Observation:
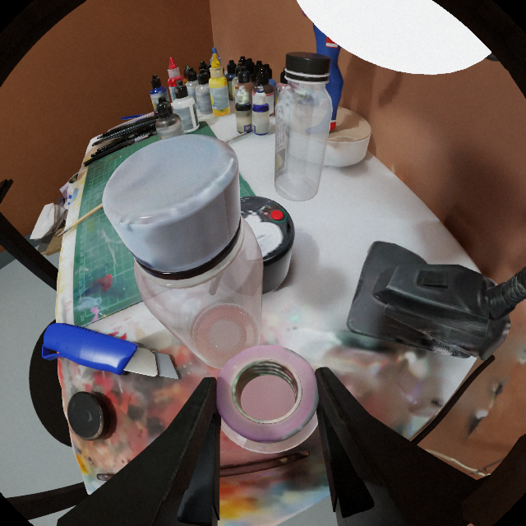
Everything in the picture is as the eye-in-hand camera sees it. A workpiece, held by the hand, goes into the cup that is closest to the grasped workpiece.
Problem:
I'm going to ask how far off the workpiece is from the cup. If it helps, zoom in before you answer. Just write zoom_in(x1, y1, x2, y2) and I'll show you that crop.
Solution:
zoom_in(180, 290, 370, 480)
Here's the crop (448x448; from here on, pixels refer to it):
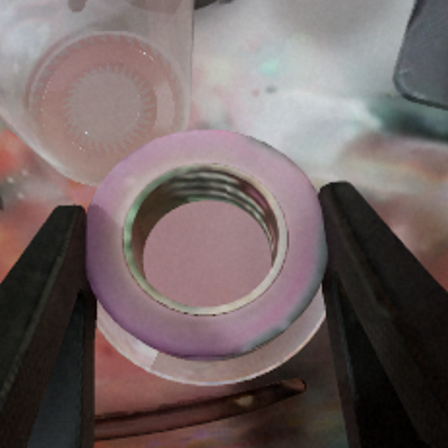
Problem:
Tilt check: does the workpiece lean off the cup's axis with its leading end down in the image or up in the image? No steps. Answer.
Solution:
down
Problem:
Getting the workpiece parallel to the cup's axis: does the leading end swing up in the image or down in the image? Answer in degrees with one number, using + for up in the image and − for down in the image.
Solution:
14
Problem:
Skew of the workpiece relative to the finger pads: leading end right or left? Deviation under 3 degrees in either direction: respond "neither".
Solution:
neither
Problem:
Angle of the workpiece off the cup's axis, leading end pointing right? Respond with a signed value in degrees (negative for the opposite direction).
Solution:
1
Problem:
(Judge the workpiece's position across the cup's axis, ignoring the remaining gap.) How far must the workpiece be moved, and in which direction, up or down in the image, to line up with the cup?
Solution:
1.2 mm down
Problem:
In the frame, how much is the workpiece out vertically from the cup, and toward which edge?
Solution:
1.2 mm, toward the top edge
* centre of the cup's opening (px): (209, 263)
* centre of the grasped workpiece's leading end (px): (207, 258)
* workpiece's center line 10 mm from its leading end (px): (206, 246)
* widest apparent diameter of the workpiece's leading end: 216 px
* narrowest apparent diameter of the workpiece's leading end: 198 px
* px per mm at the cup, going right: 4.8
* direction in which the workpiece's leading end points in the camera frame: [0.04, 0.71, 0.70]
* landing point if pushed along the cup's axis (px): (207, 257)
